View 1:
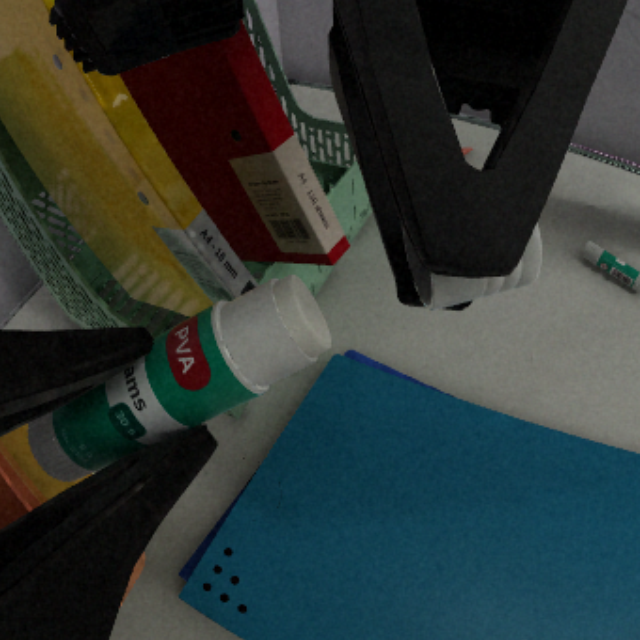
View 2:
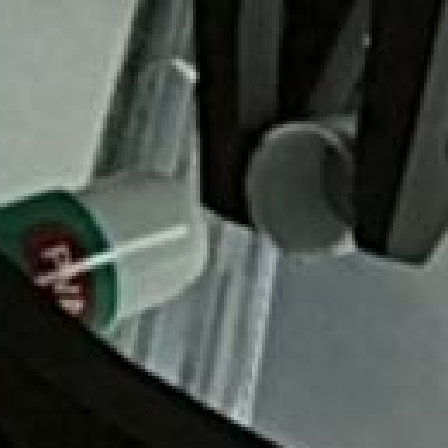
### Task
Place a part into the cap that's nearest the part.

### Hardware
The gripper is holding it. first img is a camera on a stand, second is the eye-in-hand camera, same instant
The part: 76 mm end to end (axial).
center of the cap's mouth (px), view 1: (416, 256)
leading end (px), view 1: (313, 310)
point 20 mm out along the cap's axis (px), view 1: (305, 282)
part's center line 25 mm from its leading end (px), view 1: (205, 366)
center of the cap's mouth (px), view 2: (302, 192)
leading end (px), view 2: (170, 226)
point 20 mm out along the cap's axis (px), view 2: (215, 211)
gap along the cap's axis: 20.1 mm
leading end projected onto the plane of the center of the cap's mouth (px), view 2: (259, 206)
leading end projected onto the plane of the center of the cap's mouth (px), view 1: (417, 285)
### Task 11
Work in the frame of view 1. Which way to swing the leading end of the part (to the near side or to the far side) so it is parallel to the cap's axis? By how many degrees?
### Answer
8° to the far side
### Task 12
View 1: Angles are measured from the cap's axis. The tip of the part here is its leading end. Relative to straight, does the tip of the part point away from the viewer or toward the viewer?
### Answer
toward
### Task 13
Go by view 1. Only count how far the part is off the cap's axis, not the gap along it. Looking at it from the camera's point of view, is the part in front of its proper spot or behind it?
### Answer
behind
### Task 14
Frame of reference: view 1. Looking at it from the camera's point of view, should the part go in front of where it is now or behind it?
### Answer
front
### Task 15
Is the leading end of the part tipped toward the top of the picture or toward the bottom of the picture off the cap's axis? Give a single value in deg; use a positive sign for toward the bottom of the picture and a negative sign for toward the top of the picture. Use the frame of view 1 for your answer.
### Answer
-14
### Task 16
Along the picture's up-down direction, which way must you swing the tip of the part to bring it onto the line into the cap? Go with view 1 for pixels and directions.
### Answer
Downward
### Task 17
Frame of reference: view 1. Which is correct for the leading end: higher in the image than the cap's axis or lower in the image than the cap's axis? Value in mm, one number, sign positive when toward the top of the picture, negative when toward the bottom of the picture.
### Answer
-5.0
